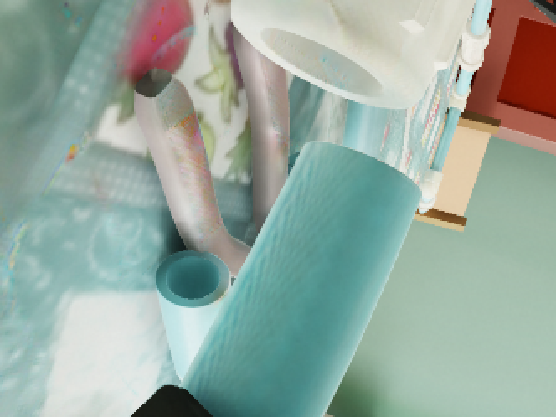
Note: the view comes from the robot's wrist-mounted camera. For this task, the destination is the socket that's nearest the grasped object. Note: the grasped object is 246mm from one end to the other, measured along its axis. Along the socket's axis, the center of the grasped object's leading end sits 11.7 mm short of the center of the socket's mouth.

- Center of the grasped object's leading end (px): (365, 167)
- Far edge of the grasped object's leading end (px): (354, 179)
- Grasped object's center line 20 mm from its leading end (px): (312, 278)
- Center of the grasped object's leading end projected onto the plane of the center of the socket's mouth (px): (393, 103)

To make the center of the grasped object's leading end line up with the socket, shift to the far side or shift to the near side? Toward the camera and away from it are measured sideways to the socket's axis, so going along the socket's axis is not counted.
Near side

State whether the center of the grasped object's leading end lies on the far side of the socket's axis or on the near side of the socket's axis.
Far side

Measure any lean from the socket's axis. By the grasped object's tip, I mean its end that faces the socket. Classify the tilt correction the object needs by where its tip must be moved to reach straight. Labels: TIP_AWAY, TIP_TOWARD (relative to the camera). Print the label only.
TIP_TOWARD

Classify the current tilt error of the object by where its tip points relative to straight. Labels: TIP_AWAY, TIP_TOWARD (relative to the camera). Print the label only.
TIP_AWAY
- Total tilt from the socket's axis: 10°
